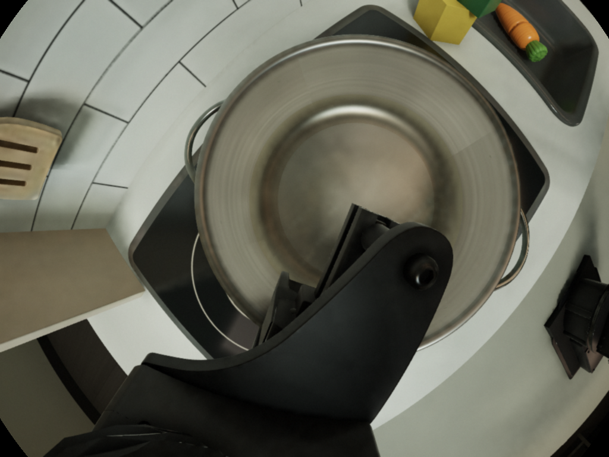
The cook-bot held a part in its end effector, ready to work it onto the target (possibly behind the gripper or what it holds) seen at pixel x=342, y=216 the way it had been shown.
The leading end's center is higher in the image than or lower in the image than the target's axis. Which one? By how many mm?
8.7 mm higher

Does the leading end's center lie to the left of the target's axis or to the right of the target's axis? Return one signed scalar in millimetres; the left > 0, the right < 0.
-7.8

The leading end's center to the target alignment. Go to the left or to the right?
Left

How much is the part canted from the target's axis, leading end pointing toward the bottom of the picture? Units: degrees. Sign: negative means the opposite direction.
1

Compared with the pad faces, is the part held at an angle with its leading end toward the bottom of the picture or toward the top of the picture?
Down
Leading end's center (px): (357, 199)
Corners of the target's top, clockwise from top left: (372, 7), (547, 179), (292, 425), (130, 256)
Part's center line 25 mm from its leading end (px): (360, 193)
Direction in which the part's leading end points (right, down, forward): [0.16, -0.02, 0.99]
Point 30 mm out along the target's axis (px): (343, 215)
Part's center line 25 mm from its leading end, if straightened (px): (362, 194)
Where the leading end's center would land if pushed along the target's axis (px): (356, 200)
